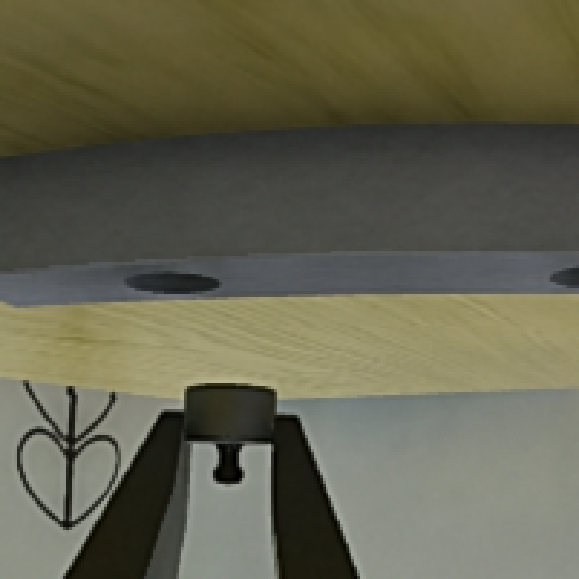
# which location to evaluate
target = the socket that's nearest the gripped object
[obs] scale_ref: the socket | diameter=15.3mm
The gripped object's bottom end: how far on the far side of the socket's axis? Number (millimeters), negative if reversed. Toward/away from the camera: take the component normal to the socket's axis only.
1.4
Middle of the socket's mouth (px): [172, 283]
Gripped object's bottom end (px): [230, 388]
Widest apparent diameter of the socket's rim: 97 px
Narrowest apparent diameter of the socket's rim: 22 px
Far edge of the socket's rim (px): [173, 293]
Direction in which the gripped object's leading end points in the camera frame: [0.03, -1.00, 0.09]
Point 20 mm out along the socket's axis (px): [169, 410]
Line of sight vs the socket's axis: 77 degrees
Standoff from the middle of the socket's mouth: 16.4 mm
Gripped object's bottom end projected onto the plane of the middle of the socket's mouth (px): [232, 286]
